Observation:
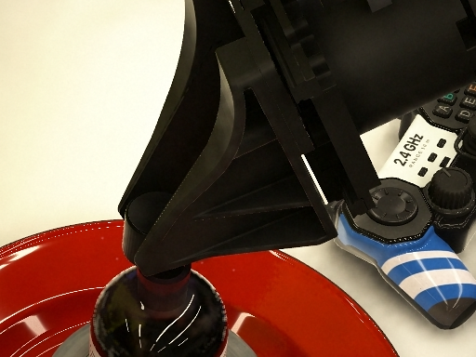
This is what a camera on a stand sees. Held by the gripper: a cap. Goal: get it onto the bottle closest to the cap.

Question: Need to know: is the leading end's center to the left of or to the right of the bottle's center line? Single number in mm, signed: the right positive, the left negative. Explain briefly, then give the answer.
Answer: Leading end at (154, 247), bottle at (164, 263)
Gap along the axis ≈ 3.1 mm
Pushed straight on, it lands at (154, 252)
Its miss has a component of 10.9 px to the left
Scale that way ≈ 2.45 px/mm
Offset = 10.9 / 2.45 = 4.4 mm
=> -4.4
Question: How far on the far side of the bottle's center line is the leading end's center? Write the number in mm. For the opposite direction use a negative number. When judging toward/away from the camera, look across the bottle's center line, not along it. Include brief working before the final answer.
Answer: Leading end at (154, 247), bottle at (164, 263)
Gap along the axis ≈ 3.1 mm
Pushed straight on, it lands at (154, 252)
Its miss has a component of 10.7 px further from the camera
Scale that way ≈ 1.82 px/mm
Offset = 10.7 / 1.82 = 5.9 mm
=> 5.9
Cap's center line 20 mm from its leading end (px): (157, 213)
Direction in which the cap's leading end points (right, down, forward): [-0.09, 0.71, 0.70]
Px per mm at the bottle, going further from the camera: 1.8
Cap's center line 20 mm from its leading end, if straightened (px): (156, 213)
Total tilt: 1°
